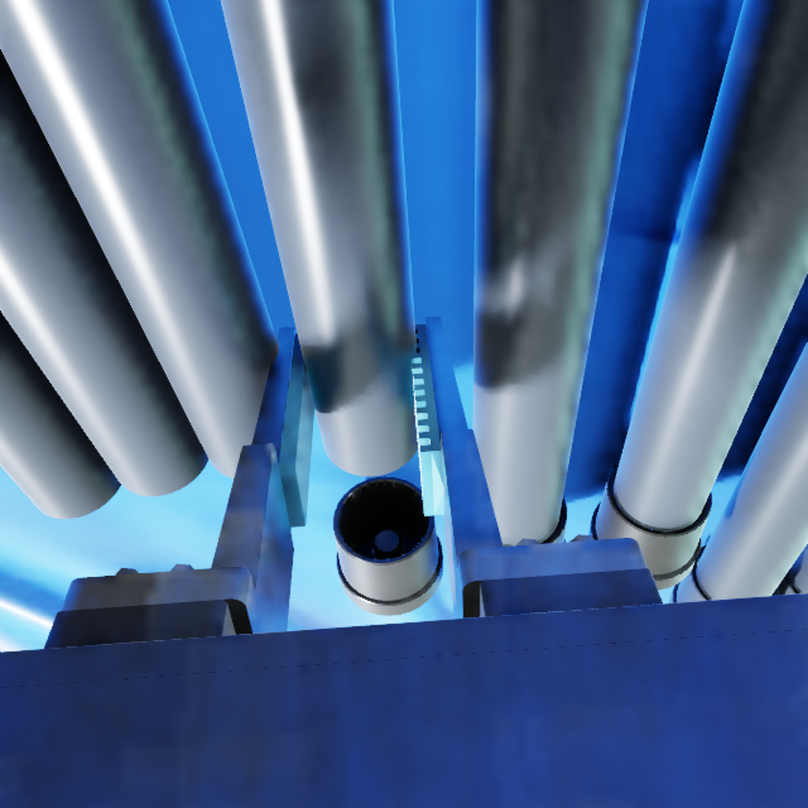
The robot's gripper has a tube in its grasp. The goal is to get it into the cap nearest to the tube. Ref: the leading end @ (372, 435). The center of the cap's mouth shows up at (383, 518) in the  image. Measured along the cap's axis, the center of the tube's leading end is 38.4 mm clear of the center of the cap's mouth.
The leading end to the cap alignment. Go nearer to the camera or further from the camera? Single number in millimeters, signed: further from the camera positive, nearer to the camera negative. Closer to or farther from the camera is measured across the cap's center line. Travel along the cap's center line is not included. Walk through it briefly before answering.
Leading end at (372, 435), cap at (383, 518)
Gap along the axis ≈ 38.4 mm
Pushed straight in, it lands at (384, 513)
Its miss has a component of 5.2 px further from the camera
Scale that way ≈ 3.04 px/mm
Offset = 5.2 / 3.04 = 1.7 mm
Answer: -1.7
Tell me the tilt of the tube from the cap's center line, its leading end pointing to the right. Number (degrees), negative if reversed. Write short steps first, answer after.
Leading end at (372, 435)
50 mm back along its center line: (351, 294)
If it were straight, that would be at (350, 294)
The difference has a component of 0.9 px to the right
At about 4.9 px/mm, that's 0.9 / 4.9 = 0.2 mm
Its back end leans asin(0.2 / 50) = 0° that way
Answer: 0
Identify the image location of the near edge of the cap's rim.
(389, 558)
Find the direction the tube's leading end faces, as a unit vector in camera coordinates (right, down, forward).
[0.06, 0.61, 0.79]
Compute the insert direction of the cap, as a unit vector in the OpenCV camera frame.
[0.06, 0.61, 0.79]
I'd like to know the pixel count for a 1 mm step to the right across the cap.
3.5
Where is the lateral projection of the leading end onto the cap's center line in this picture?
(371, 441)
